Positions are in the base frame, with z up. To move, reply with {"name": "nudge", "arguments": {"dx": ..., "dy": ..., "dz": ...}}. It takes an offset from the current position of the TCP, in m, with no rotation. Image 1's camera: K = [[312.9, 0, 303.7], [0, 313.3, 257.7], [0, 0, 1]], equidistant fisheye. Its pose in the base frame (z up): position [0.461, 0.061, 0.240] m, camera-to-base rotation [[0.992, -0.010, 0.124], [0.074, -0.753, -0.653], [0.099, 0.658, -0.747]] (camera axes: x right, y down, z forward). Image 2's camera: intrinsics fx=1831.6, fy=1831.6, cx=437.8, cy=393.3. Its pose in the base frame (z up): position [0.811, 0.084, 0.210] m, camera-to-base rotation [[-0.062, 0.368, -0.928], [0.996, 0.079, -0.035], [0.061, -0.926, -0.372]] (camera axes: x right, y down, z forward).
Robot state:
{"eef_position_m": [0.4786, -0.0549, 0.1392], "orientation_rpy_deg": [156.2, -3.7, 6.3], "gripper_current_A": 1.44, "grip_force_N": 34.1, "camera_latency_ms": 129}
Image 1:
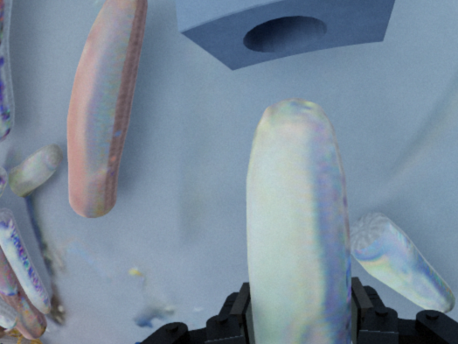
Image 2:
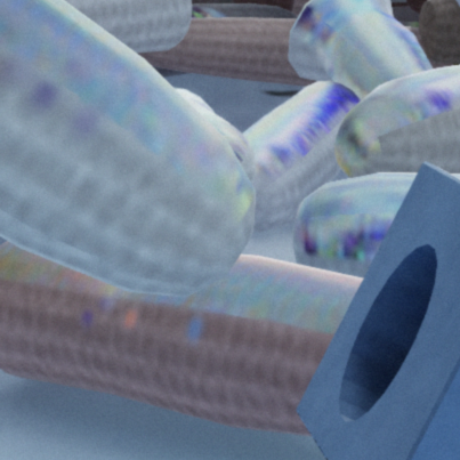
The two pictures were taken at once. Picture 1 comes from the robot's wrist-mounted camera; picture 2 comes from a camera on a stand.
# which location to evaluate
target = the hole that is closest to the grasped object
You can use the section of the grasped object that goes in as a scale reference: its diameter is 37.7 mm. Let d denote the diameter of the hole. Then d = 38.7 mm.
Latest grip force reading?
34.1 N

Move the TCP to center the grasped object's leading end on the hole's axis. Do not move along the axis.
{"name": "nudge", "arguments": {"dx": 0.0021, "dy": 0.0003, "dz": -0.0004}}

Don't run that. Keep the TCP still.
{"name": "nudge", "arguments": {"dx": 0.0000, "dy": 0.0000, "dz": 0.0000}}
